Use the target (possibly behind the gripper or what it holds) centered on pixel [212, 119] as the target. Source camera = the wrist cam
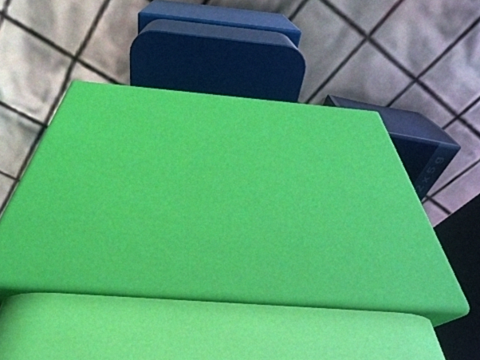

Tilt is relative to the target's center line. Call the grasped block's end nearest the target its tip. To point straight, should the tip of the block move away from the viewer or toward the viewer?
away
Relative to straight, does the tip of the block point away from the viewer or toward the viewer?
toward
